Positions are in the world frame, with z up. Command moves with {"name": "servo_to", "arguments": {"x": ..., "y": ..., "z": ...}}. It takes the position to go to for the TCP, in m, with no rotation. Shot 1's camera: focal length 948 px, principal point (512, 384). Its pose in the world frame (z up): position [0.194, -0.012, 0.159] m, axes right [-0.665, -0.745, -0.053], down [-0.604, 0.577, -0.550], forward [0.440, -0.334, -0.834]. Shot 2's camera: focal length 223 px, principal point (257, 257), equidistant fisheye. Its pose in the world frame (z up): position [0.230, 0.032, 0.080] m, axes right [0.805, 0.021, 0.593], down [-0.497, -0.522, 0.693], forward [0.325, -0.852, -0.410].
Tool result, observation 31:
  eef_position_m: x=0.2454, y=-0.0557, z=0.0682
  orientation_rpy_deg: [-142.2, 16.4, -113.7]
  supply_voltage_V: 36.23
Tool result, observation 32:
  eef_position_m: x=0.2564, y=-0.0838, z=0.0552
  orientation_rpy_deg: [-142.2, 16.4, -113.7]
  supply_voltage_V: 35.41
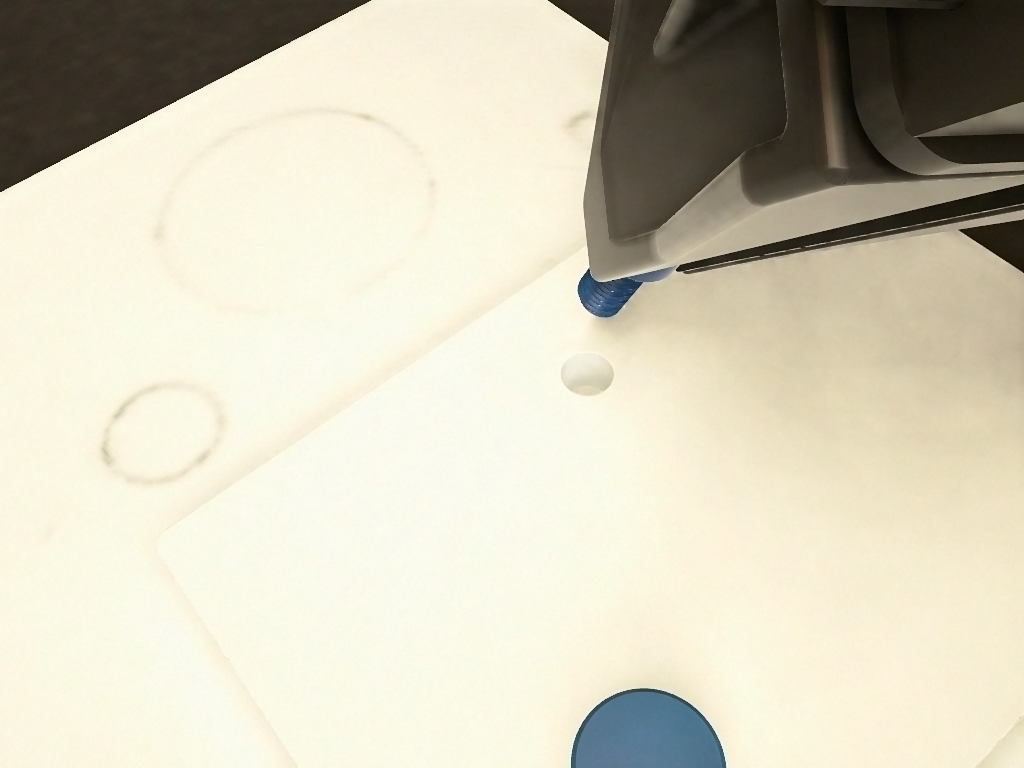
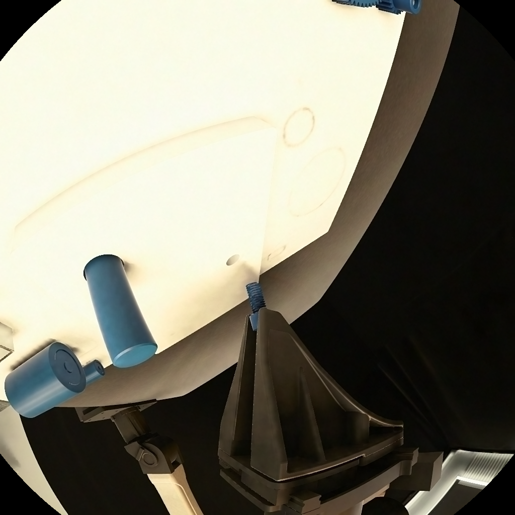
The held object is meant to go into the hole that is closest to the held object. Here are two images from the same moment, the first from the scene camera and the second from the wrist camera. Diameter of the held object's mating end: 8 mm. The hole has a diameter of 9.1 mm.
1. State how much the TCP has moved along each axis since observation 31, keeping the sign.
x=0.0110, y=-0.0281, z=-0.0130
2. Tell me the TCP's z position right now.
0.0552
